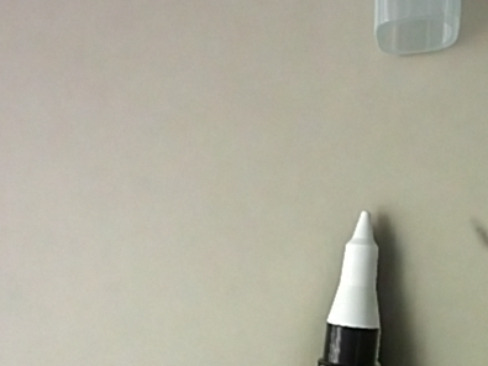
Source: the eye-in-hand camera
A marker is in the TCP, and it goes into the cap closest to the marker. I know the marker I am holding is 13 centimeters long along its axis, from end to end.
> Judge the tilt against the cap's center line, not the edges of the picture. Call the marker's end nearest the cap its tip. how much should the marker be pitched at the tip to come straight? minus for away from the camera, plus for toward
+5°
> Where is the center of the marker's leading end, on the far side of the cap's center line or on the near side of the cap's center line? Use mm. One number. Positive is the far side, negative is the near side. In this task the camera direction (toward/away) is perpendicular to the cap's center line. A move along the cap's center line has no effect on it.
3.9
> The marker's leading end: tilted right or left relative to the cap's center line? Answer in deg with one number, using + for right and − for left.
6
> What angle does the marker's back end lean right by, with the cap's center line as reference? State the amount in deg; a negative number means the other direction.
-6
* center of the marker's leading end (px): [366, 209]
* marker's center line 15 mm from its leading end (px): [355, 308]
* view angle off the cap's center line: 68°
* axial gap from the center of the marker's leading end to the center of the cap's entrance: 21.0 mm
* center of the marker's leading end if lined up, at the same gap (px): [411, 206]
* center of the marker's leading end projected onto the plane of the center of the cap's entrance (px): [368, 53]
